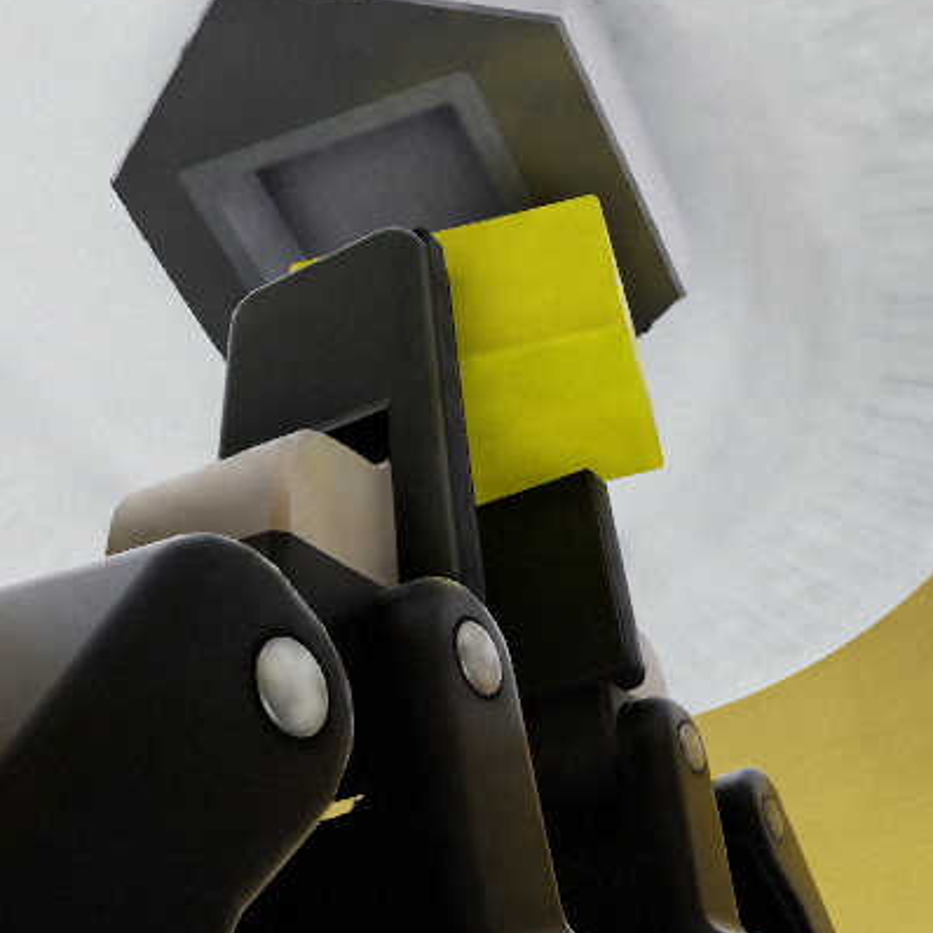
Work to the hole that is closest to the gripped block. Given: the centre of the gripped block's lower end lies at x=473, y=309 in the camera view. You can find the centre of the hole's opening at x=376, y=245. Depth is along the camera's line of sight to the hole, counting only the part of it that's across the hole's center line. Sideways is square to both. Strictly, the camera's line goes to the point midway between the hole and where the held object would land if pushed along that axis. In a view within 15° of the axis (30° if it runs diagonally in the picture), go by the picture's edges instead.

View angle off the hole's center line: 39°
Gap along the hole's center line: 10.7 mm
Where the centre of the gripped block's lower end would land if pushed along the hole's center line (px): x=492, y=254
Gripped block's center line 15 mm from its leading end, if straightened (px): x=441, y=401

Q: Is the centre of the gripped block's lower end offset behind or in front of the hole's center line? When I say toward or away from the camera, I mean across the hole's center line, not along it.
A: In front

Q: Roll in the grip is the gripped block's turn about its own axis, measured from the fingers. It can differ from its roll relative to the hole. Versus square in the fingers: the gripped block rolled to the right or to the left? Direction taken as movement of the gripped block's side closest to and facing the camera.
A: Right

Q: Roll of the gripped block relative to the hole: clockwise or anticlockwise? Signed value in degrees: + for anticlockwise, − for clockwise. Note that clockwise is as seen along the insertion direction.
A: -11

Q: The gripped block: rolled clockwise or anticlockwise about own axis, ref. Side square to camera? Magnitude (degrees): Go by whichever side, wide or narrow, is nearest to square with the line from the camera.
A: Anticlockwise, 13°

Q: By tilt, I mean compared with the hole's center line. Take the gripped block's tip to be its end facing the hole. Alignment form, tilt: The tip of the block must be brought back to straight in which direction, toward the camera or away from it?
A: The tip must be brought back 6° away from the camera.

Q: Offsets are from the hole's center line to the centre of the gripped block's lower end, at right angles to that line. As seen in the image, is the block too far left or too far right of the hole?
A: Too far right
